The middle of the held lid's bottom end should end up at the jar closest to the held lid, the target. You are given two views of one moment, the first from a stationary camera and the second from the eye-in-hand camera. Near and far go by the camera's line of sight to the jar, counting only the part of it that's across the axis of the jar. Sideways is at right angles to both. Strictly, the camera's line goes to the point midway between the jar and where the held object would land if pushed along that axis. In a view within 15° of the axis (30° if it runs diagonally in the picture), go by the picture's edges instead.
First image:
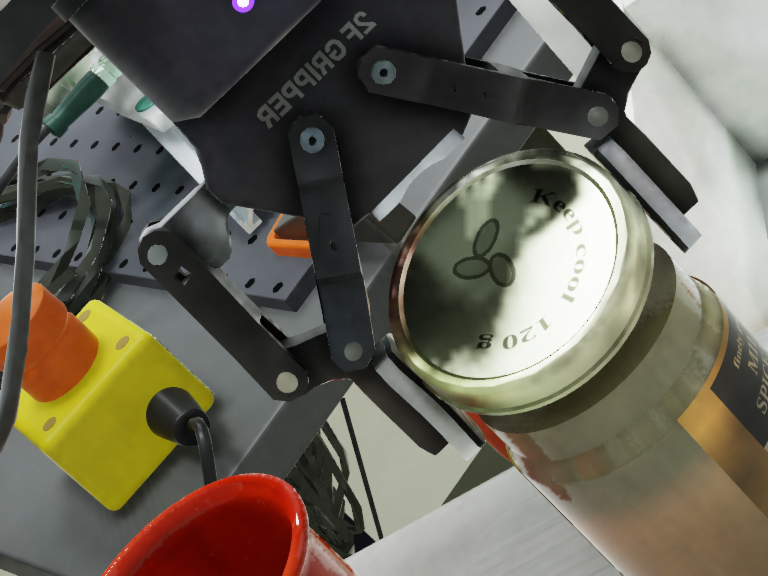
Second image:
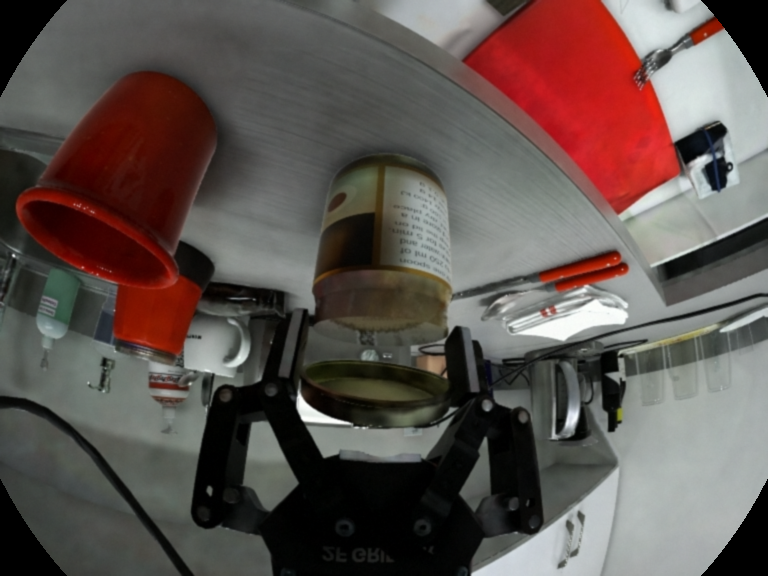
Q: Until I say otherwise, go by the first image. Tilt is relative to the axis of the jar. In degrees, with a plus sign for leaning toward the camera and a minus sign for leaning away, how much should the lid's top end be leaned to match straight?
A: -19°
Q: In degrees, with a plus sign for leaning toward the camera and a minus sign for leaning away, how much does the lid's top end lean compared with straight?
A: +19°
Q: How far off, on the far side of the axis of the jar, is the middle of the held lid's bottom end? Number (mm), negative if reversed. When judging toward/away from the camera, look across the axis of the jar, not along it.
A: -0.6
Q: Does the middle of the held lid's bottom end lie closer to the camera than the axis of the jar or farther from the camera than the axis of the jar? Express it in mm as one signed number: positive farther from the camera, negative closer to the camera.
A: -0.6
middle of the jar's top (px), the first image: (572, 333)
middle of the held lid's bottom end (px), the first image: (526, 287)
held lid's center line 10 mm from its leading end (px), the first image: (508, 270)
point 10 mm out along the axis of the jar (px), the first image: (550, 310)
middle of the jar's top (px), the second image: (380, 334)
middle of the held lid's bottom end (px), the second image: (377, 376)
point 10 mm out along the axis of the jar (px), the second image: (379, 354)
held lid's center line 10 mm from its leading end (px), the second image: (375, 395)
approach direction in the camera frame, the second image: [0.04, -0.93, 0.36]
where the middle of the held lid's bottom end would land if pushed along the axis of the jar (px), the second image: (379, 334)
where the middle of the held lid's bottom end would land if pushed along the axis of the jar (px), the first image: (571, 335)
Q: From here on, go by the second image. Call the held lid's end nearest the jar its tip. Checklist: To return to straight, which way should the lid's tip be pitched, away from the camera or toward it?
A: The tip should be pitched 19° away from the camera.
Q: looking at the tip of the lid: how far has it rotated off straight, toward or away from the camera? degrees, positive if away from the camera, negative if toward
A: -19°
